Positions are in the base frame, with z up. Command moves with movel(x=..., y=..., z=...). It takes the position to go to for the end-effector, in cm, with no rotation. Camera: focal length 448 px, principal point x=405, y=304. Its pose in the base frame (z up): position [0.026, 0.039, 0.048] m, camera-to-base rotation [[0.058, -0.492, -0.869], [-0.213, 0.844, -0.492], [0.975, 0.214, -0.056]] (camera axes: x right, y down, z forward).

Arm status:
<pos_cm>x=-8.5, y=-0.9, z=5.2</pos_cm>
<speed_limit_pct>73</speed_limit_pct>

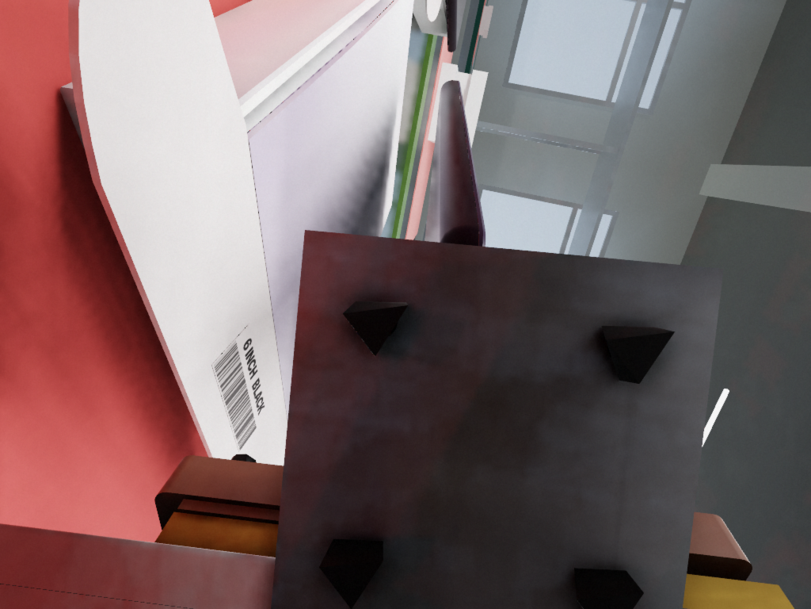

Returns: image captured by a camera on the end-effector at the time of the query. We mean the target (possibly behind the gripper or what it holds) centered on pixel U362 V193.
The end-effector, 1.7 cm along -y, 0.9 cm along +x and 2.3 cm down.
movel(x=-7.6, y=-2.6, z=2.9)
